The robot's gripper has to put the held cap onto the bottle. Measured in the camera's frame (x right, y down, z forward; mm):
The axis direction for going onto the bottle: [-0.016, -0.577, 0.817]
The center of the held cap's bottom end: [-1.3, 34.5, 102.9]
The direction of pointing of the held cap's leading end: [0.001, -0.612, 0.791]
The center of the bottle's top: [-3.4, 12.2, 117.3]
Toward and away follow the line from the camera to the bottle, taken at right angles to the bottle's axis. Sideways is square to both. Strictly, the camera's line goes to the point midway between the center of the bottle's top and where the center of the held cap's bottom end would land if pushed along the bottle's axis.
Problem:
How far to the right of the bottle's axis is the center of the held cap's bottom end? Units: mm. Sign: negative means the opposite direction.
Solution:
1.9
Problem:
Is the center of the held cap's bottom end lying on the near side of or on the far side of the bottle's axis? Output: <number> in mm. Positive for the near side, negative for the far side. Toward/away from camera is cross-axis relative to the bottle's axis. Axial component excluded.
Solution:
-9.9
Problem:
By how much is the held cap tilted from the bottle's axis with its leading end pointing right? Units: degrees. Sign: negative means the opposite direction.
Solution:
1
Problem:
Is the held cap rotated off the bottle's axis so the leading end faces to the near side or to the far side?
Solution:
Near side
